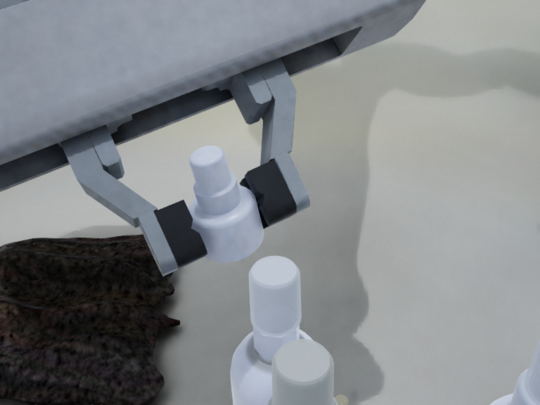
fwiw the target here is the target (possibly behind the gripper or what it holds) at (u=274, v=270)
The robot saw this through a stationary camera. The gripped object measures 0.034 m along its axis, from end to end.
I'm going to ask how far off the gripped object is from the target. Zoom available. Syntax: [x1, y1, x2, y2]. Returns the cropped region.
[160, 120, 370, 330]
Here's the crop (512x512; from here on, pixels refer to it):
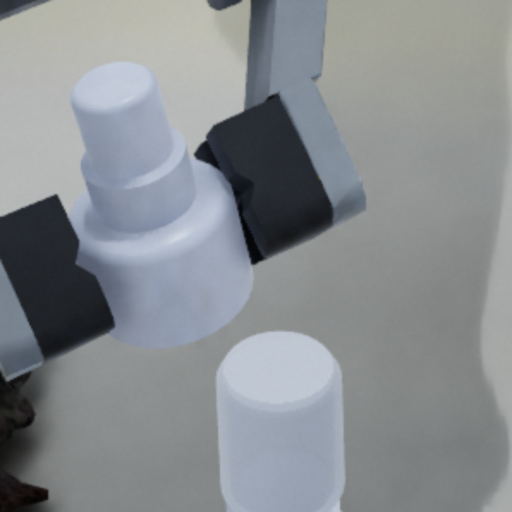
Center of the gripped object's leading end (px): (173,289)
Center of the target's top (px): (278,365)
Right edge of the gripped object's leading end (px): (253,275)
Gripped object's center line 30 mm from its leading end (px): (119,109)
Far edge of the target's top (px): (274,328)
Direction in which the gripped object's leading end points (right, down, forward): [0.17, 0.76, 0.63]
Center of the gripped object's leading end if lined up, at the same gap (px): (275,294)
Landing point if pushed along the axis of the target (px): (179,359)

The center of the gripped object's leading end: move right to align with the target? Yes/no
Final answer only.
Yes

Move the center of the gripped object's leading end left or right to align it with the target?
Right

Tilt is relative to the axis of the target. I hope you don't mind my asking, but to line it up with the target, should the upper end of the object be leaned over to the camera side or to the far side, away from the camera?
Far side

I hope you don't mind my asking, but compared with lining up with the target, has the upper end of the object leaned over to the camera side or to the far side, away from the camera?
Camera side

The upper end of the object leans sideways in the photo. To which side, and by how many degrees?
Left, 8°

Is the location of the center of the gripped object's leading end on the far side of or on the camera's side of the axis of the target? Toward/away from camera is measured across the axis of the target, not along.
Far side

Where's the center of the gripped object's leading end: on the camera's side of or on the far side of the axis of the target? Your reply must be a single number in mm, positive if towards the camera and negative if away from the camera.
-2.7
